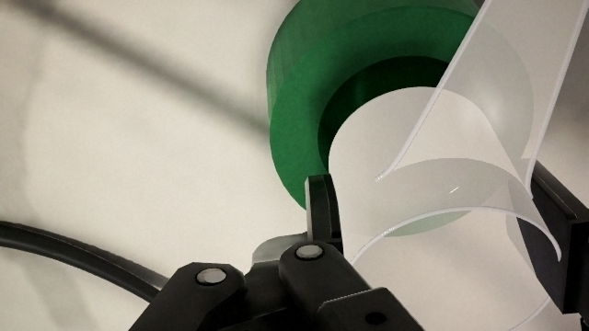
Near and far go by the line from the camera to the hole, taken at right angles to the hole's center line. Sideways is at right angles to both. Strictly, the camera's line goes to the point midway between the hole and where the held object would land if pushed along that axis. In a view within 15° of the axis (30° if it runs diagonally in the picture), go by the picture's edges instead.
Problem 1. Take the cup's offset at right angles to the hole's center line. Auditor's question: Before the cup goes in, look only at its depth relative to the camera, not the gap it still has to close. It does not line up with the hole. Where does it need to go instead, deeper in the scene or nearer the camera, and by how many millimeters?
Nearer the camera, 2.3 mm

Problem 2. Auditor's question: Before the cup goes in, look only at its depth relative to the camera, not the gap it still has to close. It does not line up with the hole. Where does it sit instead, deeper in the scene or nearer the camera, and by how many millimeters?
Deeper in the scene, 2.3 mm

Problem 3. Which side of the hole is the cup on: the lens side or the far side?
the far side

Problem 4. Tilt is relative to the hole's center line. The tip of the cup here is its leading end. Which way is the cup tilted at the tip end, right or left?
Right

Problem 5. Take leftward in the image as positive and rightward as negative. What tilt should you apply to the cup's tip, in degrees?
3°

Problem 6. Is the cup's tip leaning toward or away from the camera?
It's leaning toward the camera.
